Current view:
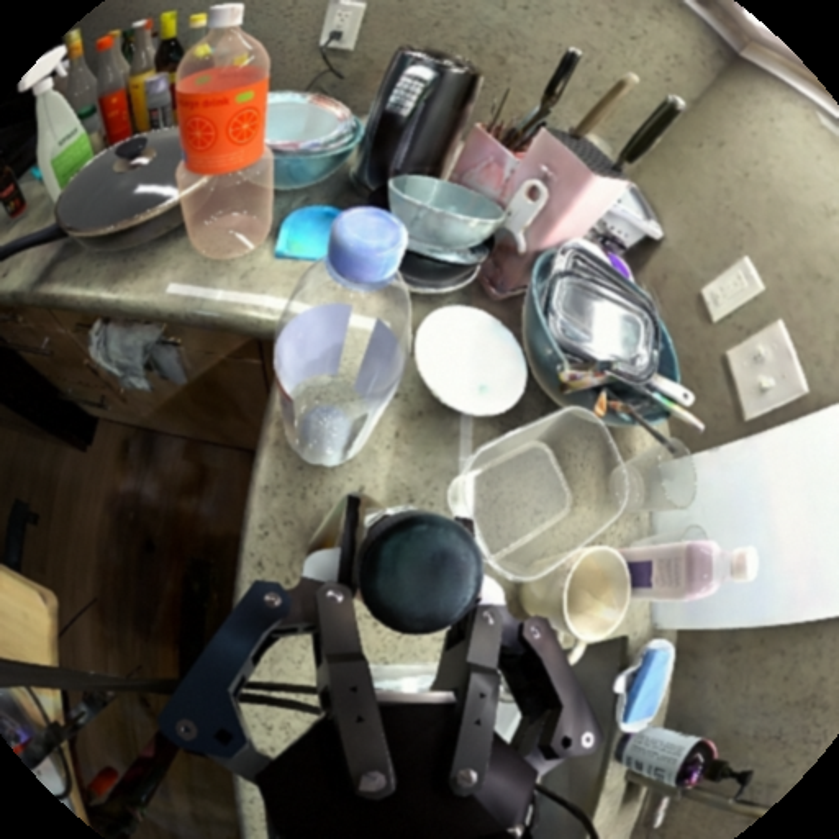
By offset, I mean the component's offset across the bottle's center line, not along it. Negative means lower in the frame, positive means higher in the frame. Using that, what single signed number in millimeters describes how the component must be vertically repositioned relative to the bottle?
+5.2 mm
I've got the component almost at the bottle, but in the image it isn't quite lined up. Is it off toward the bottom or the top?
bottom
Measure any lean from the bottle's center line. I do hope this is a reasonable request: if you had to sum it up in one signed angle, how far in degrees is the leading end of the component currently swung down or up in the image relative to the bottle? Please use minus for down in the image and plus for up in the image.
+12.9°
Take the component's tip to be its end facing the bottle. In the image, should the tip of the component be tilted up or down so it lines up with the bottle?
down
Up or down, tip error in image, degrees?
Up 12.9°
